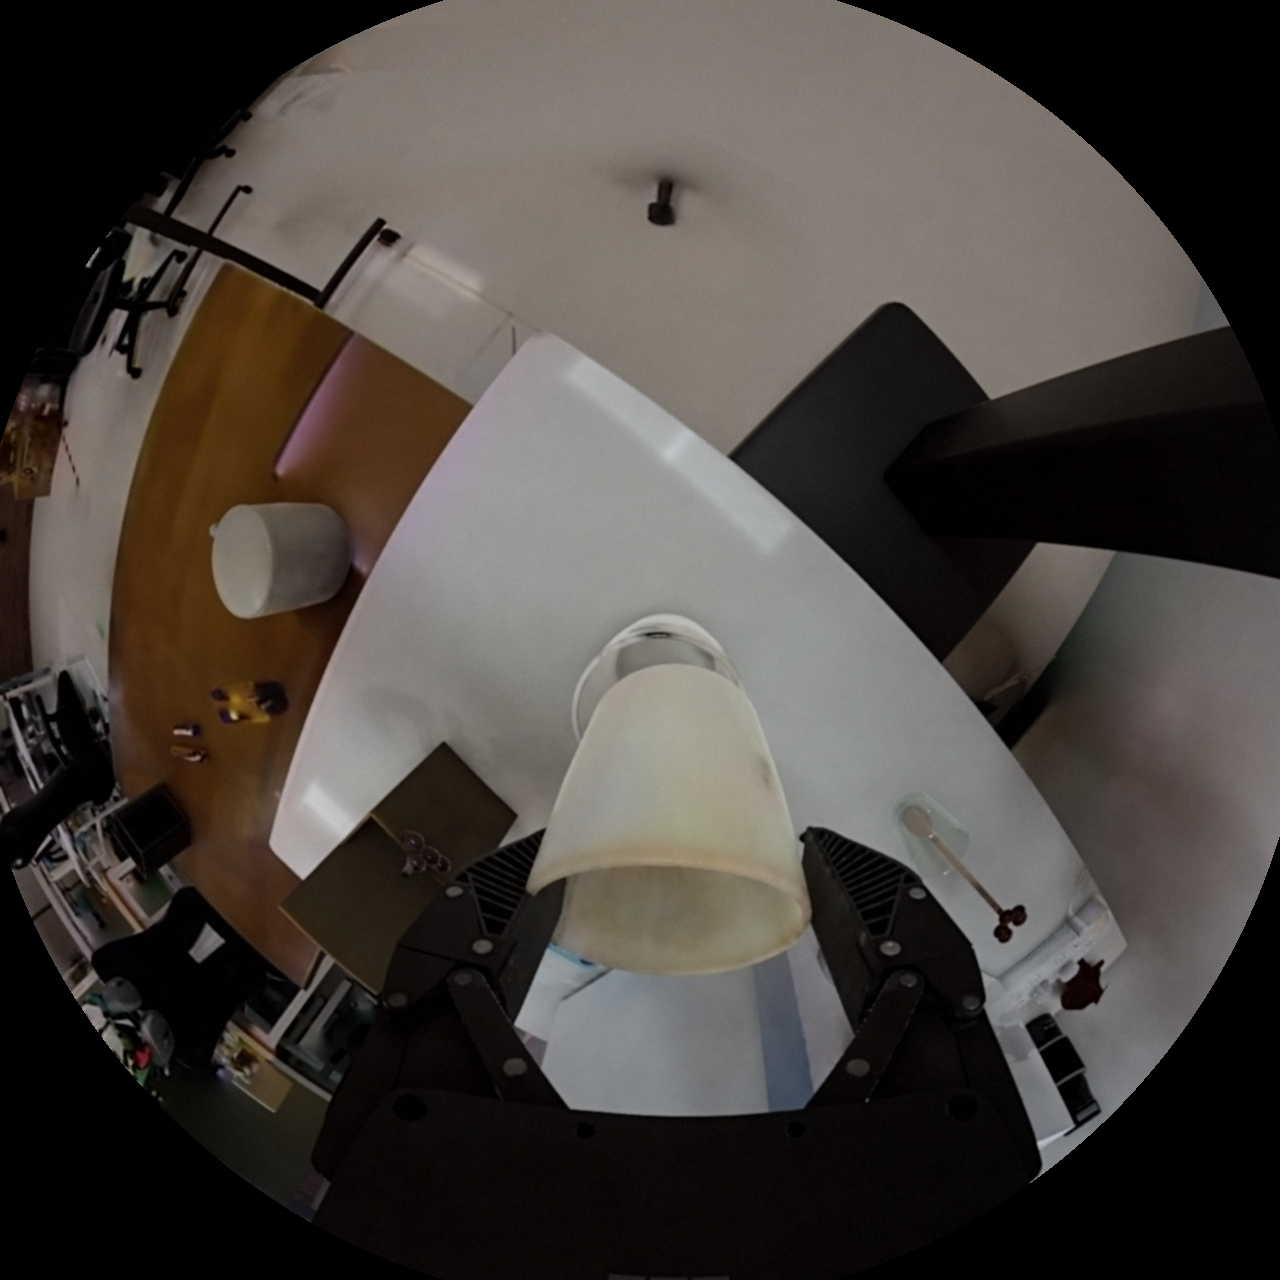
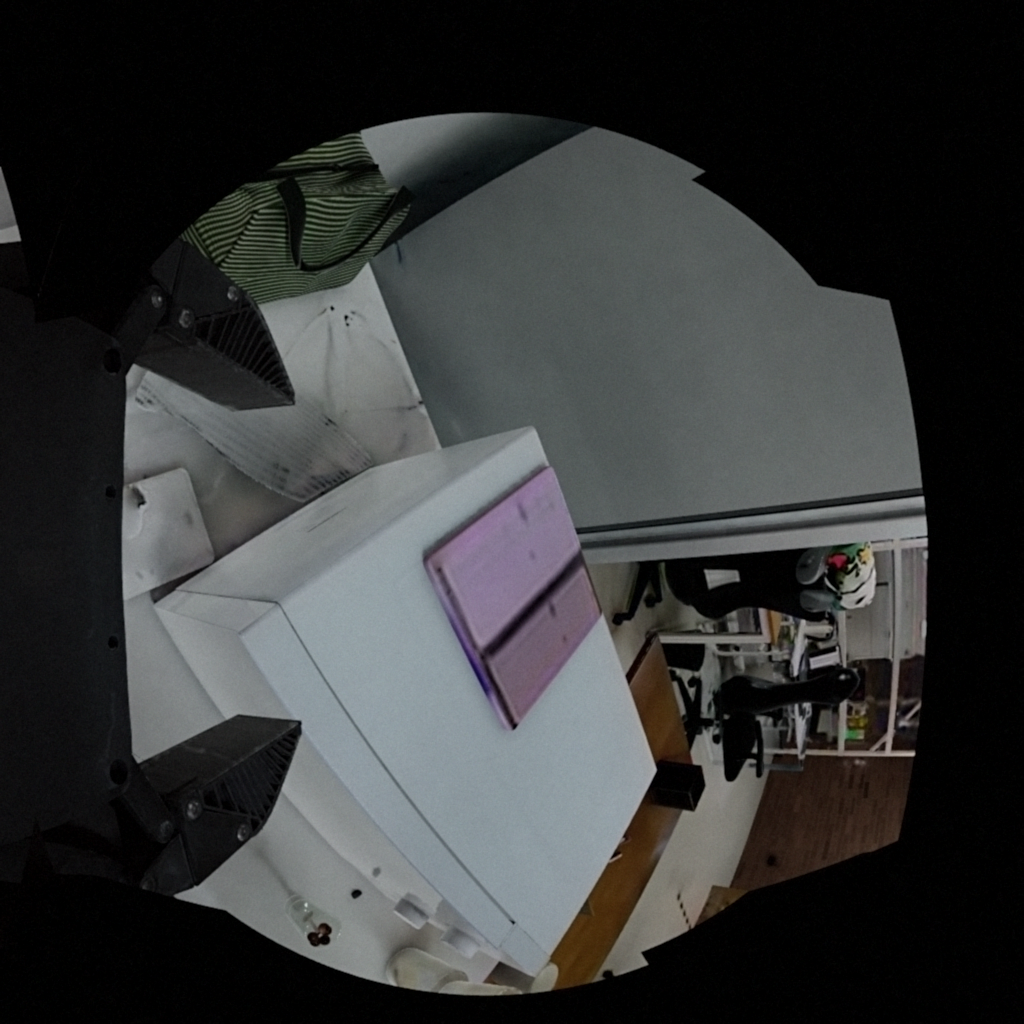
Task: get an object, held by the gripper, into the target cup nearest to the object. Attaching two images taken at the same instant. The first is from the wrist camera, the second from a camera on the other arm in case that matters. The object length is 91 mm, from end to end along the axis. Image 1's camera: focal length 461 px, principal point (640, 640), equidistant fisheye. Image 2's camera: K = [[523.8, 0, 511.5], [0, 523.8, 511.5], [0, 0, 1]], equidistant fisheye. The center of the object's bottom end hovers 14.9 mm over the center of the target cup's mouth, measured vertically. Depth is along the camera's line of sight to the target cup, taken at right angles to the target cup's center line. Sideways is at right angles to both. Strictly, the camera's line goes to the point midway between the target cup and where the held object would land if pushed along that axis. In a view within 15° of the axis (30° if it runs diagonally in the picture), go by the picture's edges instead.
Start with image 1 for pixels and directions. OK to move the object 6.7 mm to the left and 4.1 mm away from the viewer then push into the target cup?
No. Swing the object's back end 17° toward the viewer, pivoting on its leading end. Then make that move, and guide it straight in.

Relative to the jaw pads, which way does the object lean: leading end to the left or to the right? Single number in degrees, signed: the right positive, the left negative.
1

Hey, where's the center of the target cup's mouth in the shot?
(660, 721)

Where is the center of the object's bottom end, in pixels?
(675, 727)

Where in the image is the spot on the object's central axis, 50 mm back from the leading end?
(671, 823)

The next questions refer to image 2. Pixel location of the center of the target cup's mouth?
(448, 994)

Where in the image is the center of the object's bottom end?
(451, 1002)

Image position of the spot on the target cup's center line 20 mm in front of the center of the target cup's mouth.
(458, 1001)

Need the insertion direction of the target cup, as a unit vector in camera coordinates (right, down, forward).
[-0.77, 0.10, 0.63]

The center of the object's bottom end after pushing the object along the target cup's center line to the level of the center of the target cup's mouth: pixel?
(443, 997)

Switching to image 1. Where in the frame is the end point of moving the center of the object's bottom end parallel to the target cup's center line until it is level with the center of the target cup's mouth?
(675, 714)
